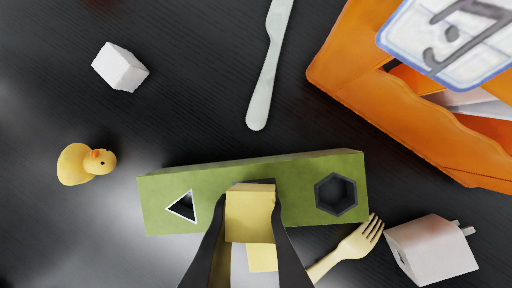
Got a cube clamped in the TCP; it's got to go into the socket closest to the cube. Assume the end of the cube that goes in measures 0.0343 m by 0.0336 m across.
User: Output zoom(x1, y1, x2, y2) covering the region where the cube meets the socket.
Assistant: zoom(200, 160, 300, 260)
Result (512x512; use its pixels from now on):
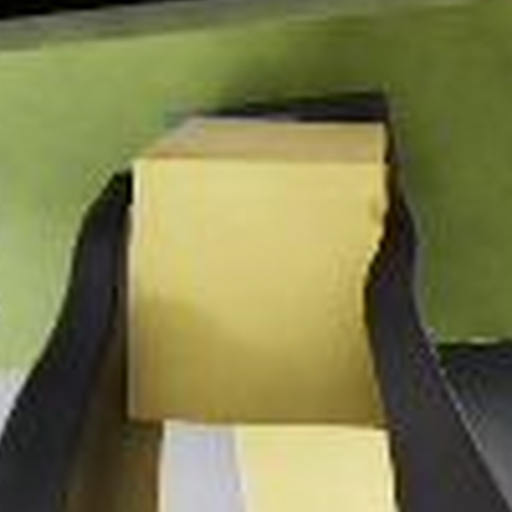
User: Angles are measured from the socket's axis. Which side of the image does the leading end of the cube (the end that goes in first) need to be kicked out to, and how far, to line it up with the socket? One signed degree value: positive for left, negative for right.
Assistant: 2°
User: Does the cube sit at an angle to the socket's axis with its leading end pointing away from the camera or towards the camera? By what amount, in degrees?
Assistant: away, 8°
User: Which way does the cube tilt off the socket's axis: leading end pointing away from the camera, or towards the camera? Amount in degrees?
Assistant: away, 8°
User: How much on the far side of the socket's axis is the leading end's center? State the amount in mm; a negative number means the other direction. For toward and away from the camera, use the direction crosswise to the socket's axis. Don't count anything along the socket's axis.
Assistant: 0
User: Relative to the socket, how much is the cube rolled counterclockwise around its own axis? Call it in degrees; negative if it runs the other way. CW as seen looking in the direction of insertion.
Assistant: -7
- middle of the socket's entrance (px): x=288, y=212
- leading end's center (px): x=286, y=220
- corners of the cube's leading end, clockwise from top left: x=188, y=117, x=389, y=123, x=388, y=328, x=184, y=317
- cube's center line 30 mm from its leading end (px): x=263, y=281
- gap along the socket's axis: 4 mm
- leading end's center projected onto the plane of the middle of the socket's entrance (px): x=289, y=210
